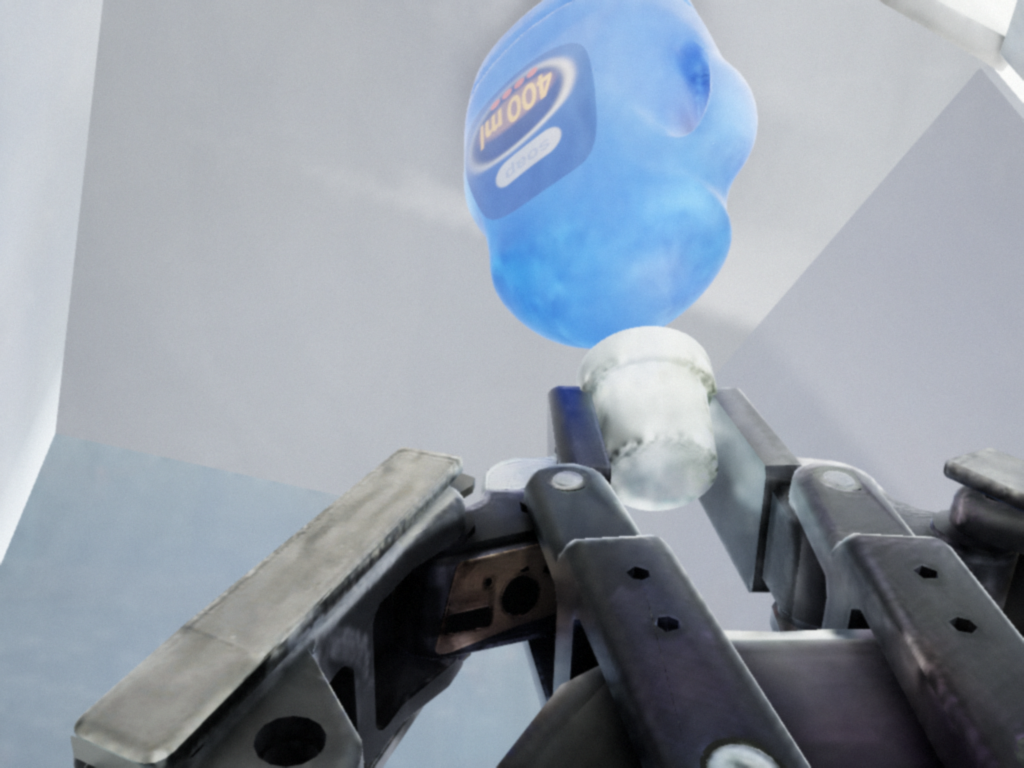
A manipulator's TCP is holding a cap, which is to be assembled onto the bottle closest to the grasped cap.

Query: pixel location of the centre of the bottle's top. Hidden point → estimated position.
(630, 311)

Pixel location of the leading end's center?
(642, 377)

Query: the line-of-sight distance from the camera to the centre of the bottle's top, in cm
18.7 cm

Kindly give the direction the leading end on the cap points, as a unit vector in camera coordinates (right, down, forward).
[-0.02, -0.68, 0.74]

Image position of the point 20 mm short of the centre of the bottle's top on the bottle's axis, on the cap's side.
(644, 380)

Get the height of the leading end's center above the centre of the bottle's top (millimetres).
22 mm

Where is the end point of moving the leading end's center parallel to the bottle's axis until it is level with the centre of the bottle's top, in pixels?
(627, 299)

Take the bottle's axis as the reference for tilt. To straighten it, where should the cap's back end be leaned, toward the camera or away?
It should be leaned away from the camera.

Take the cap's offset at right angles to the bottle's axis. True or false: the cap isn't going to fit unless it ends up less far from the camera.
False

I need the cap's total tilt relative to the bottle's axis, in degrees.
4°
